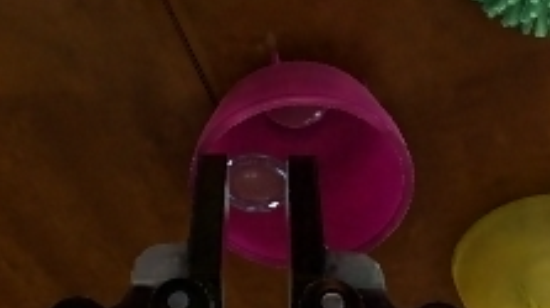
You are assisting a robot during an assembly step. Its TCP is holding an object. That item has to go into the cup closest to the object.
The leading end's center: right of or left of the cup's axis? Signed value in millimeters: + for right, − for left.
-11.6
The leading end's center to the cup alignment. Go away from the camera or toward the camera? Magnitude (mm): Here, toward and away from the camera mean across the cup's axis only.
Away, 7.6 mm
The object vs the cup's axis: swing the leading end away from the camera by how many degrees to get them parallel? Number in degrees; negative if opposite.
5
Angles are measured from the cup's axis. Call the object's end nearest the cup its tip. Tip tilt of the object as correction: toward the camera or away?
As correction, the tip should be tilted 5° away from the camera.
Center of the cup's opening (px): (300, 191)
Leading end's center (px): (255, 175)
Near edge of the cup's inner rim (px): (299, 105)
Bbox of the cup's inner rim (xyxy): [198, 105, 405, 264]
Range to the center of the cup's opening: 18.1 cm
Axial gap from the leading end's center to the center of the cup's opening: 2.1 mm
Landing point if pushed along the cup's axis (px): (255, 170)
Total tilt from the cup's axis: 5°
